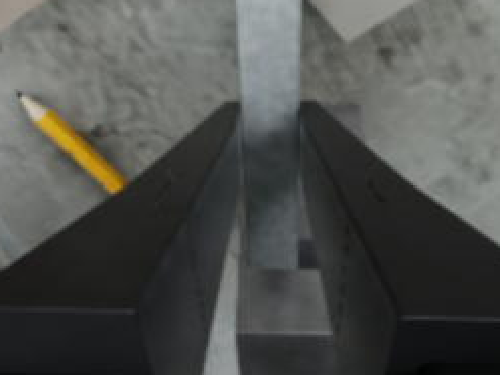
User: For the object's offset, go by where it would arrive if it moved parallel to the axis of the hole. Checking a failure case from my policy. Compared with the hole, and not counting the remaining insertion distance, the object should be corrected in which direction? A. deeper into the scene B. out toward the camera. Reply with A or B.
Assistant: A

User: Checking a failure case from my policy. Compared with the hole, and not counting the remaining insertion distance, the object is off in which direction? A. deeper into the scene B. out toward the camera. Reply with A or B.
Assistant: B

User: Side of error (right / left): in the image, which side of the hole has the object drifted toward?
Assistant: Left

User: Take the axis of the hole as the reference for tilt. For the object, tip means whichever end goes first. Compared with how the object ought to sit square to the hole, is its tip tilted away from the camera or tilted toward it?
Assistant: Toward it
